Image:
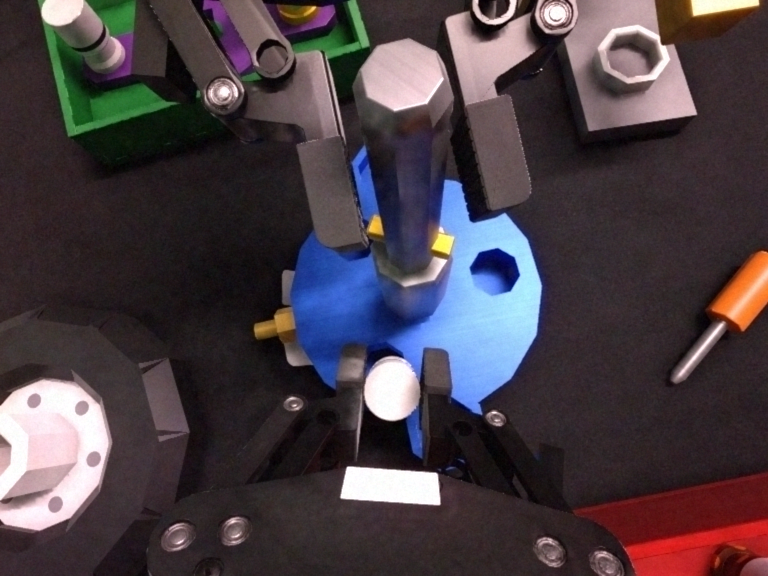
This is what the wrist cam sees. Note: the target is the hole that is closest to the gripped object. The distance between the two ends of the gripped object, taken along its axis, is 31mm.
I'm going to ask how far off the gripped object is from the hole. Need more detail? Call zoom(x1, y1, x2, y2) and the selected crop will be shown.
zoom(350, 330, 470, 450)
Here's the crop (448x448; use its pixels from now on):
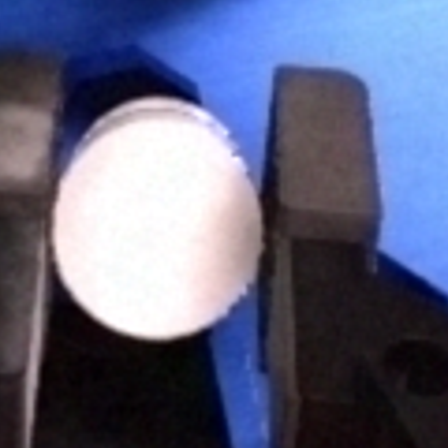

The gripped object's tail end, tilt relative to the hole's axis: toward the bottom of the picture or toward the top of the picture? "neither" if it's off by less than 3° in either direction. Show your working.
Leading end at [157, 187]
30 mm back along its center line: [157, 227]
If it were straight, that would be at [138, 169]
The difference has a component of 58.2 px toward the bottom of the picture
At about 12.09 px/mm, that's 58.2 / 12.09 = 4.8 mm
Its tail end leans asin(4.8 / 30) = 9° that way, so its leading end points toward the top of the picture
So: down

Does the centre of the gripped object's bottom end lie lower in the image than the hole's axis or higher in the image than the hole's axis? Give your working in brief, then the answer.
Leading end at [157, 187], hole at [117, 139]
Gap along the axis ≈ 2.5 mm
Pushed straight in, it lands at [159, 189]
Its miss has a component of 49.2 px toward the bottom of the picture
Scale that way ≈ 9.89 px/mm
Offset = 49.2 / 9.89 = 5.0 mm
So: lower

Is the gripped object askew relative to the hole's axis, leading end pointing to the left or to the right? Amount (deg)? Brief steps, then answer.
Leading end at [157, 187]
30 mm back along its center line: [157, 227]
If it were straight, that would be at [138, 169]
The difference has a component of 19.2 px to the right
At about 11.84 px/mm, that's 19.2 / 11.84 = 1.6 mm
Its tail end leans asin(1.6 / 30) = 3° that way, so its leading end points to the left
So: 3° left
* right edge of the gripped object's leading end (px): [247, 186]
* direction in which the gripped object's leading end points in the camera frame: [0.02, 0.08, 1.00]
